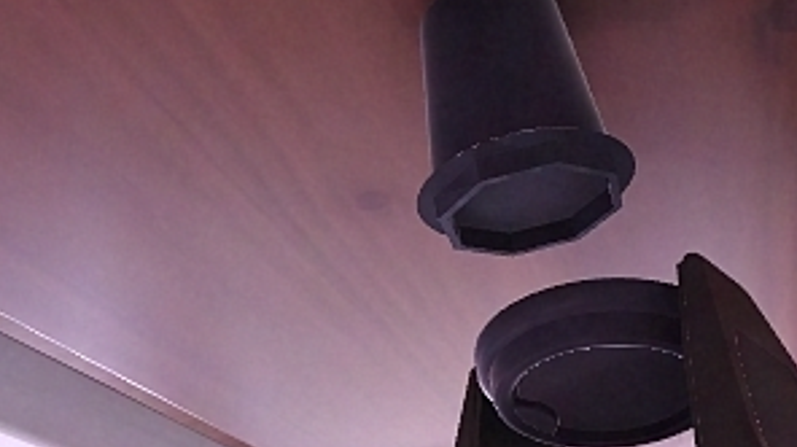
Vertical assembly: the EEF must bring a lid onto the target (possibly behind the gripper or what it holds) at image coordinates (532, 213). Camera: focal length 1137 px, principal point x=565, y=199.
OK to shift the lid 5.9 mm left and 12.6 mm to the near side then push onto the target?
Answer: Not yet. That move goes the wrong way. Swing the lid's back end 9 degrees right and 12 degrees to the far side, pivoting on its leading end. Shift the lid 5.9 mm left and 12.6 mm to the far side. Then slide it straight on.
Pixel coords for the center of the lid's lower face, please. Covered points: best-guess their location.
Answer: x=606, y=351
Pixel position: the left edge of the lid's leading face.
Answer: x=476, y=365
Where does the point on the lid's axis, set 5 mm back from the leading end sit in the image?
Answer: x=608, y=383
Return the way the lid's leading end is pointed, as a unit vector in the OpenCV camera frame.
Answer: [-0.04, -0.78, 0.62]
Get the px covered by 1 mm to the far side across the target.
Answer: 2.8
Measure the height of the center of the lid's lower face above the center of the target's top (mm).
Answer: 29.5
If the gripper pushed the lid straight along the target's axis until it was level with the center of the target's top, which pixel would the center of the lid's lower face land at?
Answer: x=560, y=167
